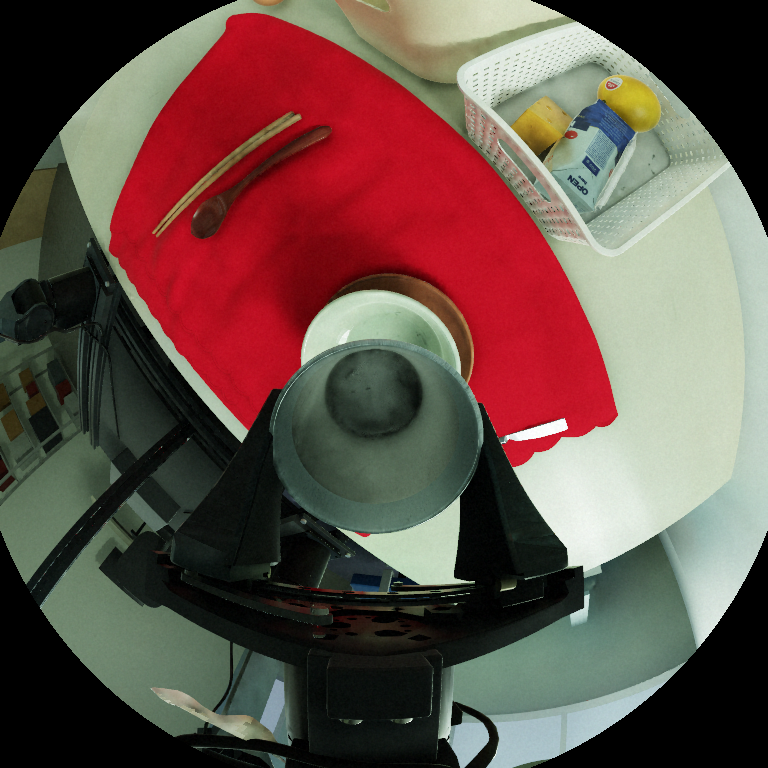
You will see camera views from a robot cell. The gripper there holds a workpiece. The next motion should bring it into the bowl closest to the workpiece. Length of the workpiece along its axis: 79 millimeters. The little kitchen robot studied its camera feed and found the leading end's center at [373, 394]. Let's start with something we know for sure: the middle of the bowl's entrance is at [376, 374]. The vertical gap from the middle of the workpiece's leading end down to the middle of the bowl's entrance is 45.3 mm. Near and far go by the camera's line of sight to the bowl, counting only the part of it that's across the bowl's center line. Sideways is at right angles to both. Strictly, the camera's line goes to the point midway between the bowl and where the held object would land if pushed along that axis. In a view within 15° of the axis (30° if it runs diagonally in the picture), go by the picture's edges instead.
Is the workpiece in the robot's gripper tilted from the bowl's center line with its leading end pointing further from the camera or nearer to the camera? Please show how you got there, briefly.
Leading end at [373, 394]
50 mm back along its center line: [375, 423]
If it were straight, that would be at [349, 445]
The difference has a component of 26.7 px nearer to the camera
At about 1.69 px/mm, that's 26.7 / 1.69 = 15.8 mm
Its rear end leans asin(15.8 / 50) = 18° that way, so its leading end points further from the camera
Answer: Further
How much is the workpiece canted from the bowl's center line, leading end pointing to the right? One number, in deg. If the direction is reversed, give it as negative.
-7
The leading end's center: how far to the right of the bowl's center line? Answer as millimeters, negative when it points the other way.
4.3
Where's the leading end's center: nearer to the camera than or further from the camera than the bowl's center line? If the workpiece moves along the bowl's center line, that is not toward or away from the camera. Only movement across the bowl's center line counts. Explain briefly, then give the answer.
Leading end at [373, 394], bowl at [376, 374]
Gap along the axis ≈ 45.3 mm
Pushed straight in, it lands at [387, 365]
Its miss has a component of 12.8 px nearer to the camera
Scale that way ≈ 1.18 px/mm
Offset = 12.8 / 1.18 = 10.8 mm
Answer: Nearer
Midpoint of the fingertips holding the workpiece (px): [377, 410]
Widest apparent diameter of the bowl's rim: 155 px
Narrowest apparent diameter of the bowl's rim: 138 px
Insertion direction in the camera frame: [0.19, -0.45, 0.87]
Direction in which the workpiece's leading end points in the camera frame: [-0.05, -0.22, 0.97]
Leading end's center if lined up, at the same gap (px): [360, 404]
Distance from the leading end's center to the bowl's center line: 11.7 mm
